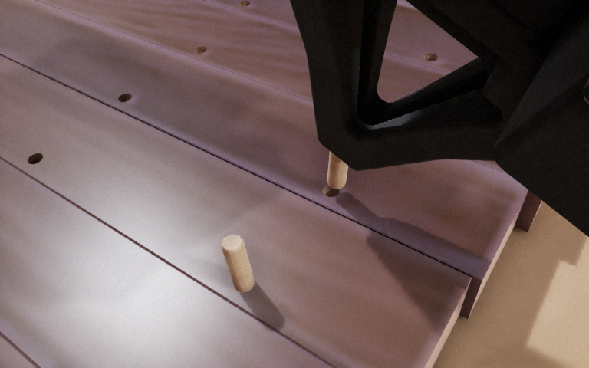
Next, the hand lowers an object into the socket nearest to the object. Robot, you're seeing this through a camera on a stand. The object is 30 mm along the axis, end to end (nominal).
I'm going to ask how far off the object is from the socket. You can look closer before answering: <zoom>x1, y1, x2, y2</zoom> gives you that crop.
<zoom>280, 140, 380, 240</zoom>
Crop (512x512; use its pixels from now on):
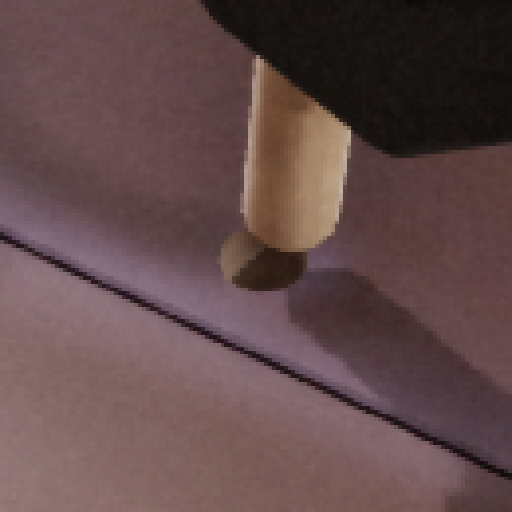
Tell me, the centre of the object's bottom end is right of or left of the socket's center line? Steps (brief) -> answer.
Lower end at (289, 220), socket at (263, 257)
Gap along the axis ≈ 4.2 mm
Pushed straight in, it lands at (291, 266)
Its miss has a component of 27.0 px right
Scale that way ≈ 16.53 px/mm
Offset = 27.0 / 16.53 = 1.6 mm
Final answer: right
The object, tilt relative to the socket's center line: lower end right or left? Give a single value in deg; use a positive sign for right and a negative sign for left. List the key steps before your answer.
Lower end at (289, 220)
10 mm back along its center line: (301, 112)
If it were straight, that would be at (286, 101)
The difference has a component of 15.0 px right
At about 17.8 px/mm, that's 15.0 / 17.8 = 0.8 mm
Its top leans asin(0.8 / 10) = 5° that way, so its lower end points left
Final answer: -5
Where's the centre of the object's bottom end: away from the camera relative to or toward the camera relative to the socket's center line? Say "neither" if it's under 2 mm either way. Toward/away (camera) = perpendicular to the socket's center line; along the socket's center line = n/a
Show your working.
Lower end at (289, 220), socket at (263, 257)
Gap along the axis ≈ 4.2 mm
Pushed straight in, it lands at (291, 266)
Its miss has a component of 9.0 px toward the camera
Scale that way ≈ 12.44 px/mm
Offset = 9.0 / 12.44 = 0.7 mm
Final answer: neither
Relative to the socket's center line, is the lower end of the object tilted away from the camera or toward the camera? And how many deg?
4 deg away
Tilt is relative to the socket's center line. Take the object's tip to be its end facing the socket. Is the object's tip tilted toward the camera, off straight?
No.
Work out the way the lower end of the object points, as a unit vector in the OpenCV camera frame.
[0.00, 0.61, 0.80]
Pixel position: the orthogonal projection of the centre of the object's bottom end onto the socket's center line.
(261, 212)
